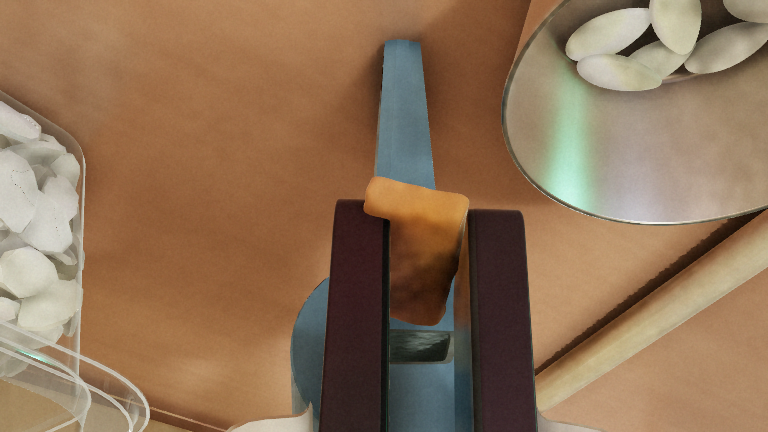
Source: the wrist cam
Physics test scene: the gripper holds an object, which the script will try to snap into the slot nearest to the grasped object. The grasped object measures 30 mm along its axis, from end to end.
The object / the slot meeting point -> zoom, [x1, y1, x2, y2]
[130, 42, 520, 432]
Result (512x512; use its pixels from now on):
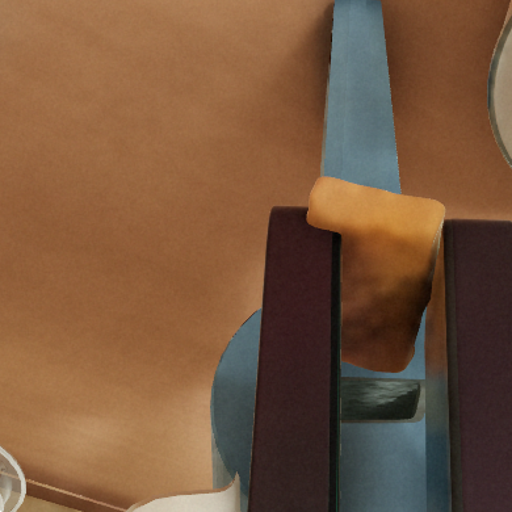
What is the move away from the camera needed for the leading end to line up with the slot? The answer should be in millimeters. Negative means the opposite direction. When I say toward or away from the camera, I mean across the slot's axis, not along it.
2
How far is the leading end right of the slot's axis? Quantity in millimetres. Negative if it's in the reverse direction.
-2
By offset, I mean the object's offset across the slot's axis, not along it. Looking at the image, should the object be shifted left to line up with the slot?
No
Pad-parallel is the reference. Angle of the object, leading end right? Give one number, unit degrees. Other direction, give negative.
-1
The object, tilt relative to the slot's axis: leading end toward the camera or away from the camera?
Away
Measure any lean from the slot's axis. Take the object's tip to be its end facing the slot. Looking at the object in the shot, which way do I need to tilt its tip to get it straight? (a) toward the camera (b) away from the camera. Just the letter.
a
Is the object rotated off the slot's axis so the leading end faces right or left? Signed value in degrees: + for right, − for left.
1
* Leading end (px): [358, 356]
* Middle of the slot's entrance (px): [367, 400]
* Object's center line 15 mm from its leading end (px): [366, 286]
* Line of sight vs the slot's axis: 30 degrees
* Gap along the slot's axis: 13 mm
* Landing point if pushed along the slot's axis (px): [349, 415]
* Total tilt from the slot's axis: 5 degrees
